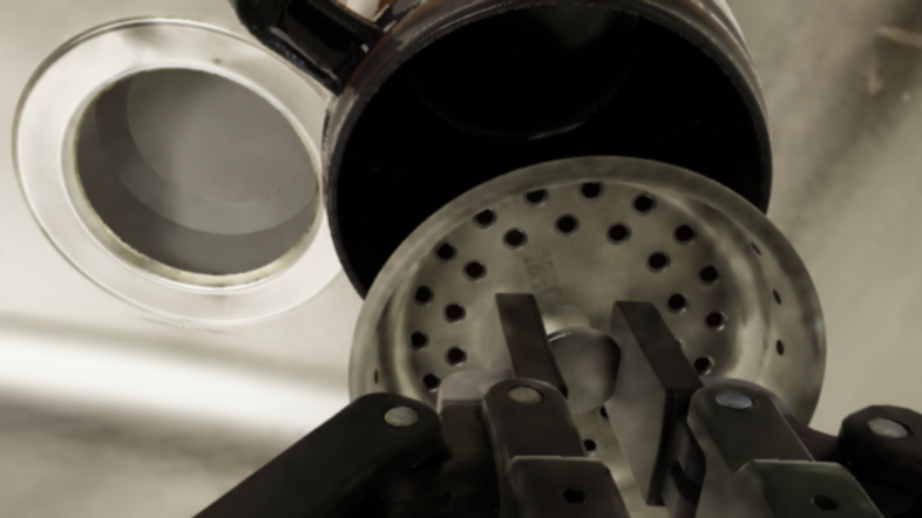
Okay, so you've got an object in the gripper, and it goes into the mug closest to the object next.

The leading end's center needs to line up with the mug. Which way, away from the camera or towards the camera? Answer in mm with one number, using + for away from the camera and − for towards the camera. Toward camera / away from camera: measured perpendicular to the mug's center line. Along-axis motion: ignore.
-20.1

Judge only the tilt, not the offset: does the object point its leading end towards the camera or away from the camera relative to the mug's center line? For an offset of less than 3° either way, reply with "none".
Away

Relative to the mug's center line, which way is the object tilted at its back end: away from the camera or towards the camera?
Towards
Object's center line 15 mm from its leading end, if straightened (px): [571, 380]
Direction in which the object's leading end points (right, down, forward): [0.05, -0.49, 0.87]
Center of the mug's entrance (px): [544, 215]
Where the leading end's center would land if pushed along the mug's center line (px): [558, 295]
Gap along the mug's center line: 10.3 mm

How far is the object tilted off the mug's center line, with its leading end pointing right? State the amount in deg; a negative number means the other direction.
-3

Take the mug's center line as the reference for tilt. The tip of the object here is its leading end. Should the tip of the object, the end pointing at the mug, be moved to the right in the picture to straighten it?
Yes
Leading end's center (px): [563, 328]
